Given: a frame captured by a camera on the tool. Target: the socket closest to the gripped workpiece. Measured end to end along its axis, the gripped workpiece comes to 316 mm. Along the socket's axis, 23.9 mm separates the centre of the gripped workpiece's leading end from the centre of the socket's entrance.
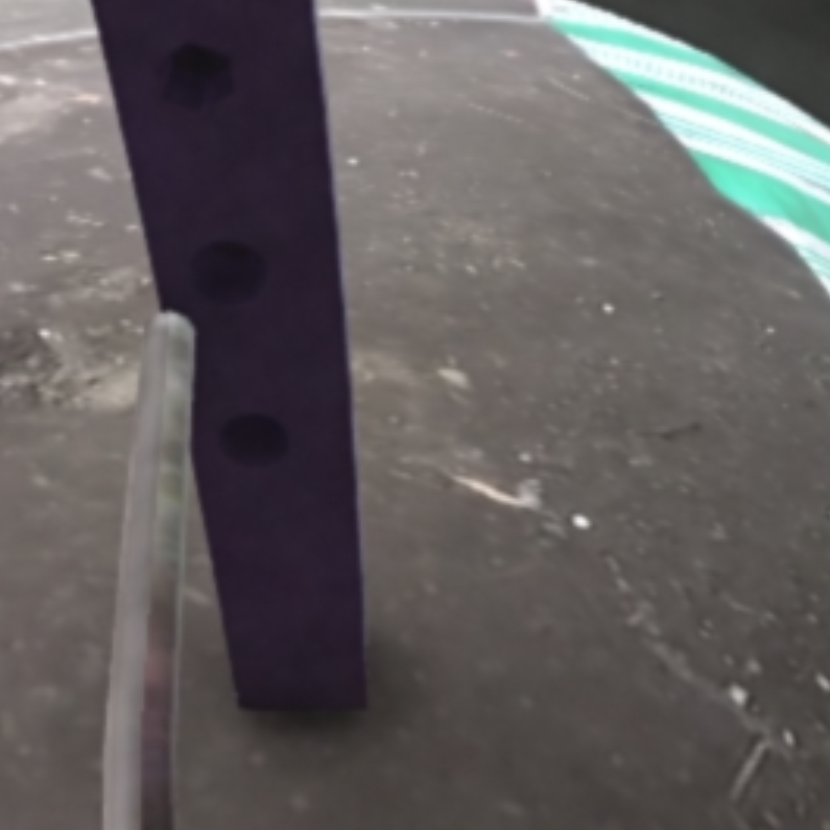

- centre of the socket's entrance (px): (228, 273)
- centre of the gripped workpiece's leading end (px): (168, 325)
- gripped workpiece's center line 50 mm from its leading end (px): (158, 559)
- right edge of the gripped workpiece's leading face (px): (192, 328)
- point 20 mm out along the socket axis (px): (220, 328)
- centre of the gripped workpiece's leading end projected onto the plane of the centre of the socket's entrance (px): (182, 259)
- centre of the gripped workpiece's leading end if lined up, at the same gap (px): (219, 340)
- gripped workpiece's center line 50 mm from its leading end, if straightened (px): (129, 529)
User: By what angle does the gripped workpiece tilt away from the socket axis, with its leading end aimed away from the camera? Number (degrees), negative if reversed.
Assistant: -5
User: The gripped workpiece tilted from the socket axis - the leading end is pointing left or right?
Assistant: left
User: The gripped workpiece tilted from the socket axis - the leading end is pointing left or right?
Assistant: left
